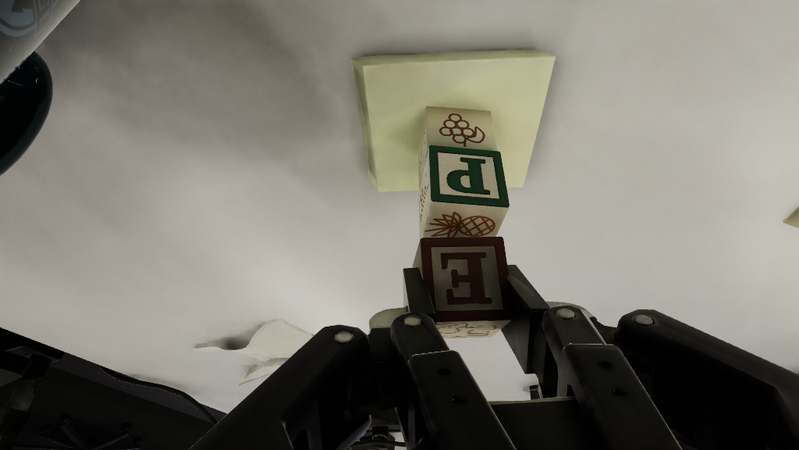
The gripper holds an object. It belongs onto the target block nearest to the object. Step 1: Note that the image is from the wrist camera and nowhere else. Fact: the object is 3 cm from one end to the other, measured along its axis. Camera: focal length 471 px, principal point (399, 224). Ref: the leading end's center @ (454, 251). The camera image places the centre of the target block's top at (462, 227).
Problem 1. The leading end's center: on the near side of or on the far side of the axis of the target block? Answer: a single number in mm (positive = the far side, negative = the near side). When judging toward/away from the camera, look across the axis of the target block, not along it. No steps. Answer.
0
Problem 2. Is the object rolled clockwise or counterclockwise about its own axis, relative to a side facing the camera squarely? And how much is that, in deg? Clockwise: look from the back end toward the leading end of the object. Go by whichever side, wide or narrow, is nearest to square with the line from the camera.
clockwise, 12°
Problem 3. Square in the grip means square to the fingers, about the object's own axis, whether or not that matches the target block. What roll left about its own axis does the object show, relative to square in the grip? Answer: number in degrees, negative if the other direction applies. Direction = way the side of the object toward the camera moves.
-2
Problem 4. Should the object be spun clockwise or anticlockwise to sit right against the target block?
clockwise
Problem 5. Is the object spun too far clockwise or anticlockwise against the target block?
anticlockwise
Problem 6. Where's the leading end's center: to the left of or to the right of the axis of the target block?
left
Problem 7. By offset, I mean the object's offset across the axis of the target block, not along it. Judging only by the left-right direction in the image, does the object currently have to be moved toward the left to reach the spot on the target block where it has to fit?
No
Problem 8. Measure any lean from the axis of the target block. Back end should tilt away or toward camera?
toward
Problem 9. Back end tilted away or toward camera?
away
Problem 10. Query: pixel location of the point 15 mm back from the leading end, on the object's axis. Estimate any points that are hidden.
(458, 290)
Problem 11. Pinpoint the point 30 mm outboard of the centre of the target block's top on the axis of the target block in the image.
(468, 295)
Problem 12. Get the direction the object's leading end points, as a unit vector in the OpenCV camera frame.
[-0.04, -0.91, 0.41]
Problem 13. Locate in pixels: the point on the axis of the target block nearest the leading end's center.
(464, 250)
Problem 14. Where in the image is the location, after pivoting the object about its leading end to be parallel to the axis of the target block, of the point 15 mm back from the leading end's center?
(457, 286)
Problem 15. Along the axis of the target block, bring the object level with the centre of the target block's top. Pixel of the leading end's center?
(452, 228)
